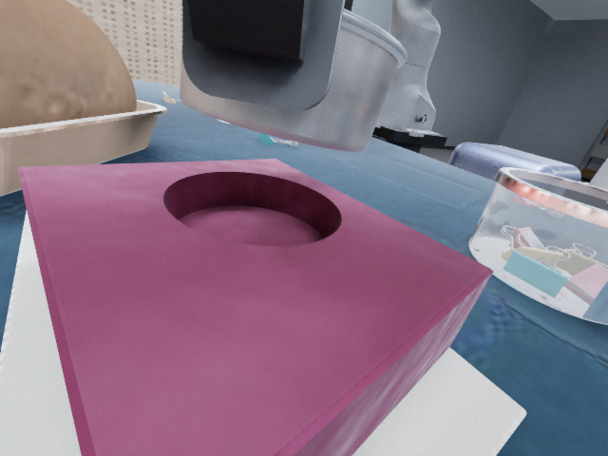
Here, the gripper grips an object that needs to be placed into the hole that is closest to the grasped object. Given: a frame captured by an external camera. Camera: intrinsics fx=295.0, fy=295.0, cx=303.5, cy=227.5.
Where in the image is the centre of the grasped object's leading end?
(277, 125)
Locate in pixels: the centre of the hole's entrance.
(258, 200)
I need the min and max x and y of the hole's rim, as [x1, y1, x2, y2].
[164, 171, 341, 246]
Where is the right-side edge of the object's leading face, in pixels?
(362, 148)
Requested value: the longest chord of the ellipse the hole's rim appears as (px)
179 px
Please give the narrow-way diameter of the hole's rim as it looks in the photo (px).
71 px
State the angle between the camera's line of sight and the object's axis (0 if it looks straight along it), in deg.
85°
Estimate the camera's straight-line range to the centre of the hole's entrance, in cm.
8.7 cm
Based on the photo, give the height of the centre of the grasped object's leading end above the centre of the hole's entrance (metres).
0.0215 m
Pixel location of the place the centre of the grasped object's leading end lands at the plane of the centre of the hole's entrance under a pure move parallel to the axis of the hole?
(266, 202)
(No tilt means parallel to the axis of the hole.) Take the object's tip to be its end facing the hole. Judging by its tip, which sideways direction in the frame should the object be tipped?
Right
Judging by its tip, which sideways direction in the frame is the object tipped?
Left
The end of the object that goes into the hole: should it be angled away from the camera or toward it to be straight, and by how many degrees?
Away from the camera, 3°
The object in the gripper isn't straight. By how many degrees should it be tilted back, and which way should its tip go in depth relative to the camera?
3°, tip away from the camera
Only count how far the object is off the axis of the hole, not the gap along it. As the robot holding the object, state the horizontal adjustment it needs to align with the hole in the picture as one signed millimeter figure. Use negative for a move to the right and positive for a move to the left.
+2.5 mm
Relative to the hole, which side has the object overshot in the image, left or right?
Right
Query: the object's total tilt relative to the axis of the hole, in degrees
5°
